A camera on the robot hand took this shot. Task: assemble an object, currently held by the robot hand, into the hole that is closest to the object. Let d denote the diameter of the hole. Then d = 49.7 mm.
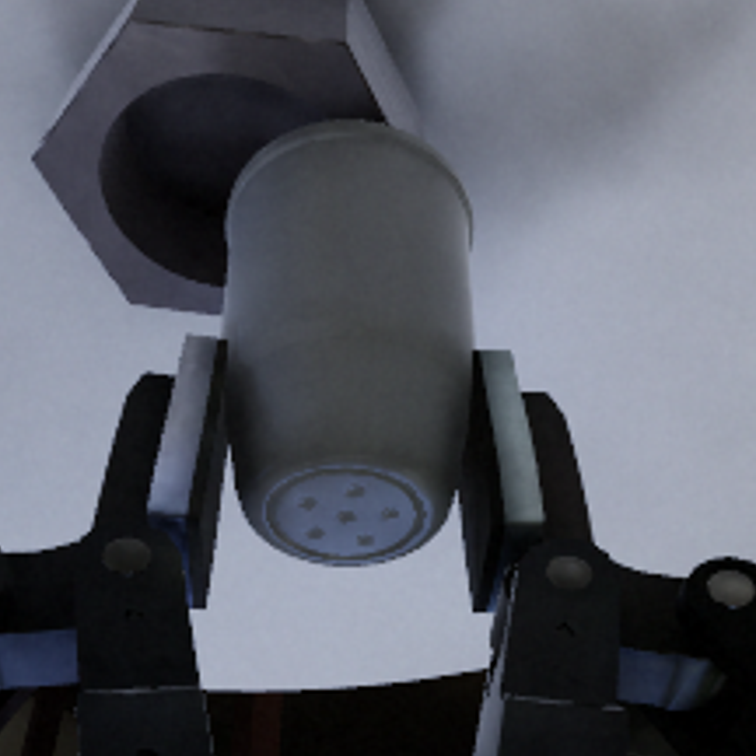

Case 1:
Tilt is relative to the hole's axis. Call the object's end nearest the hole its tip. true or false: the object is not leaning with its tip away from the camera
false

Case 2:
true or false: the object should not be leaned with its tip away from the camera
true

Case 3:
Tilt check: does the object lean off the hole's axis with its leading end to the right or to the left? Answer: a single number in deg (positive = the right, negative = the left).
0

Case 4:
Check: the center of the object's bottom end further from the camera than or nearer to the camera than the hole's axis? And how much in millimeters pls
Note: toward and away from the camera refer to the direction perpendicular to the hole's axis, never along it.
further, 0.8 mm

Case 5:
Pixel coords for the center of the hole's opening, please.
(227, 188)

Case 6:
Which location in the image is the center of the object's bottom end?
(349, 220)

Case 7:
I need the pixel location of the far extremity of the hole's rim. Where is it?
(219, 287)

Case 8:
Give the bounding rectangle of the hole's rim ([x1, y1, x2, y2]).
[99, 74, 359, 288]

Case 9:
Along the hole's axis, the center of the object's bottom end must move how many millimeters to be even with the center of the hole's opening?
4.3 mm

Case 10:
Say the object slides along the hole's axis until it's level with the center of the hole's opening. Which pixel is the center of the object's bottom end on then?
(350, 207)

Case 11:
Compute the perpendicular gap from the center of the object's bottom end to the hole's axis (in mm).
23.3 mm
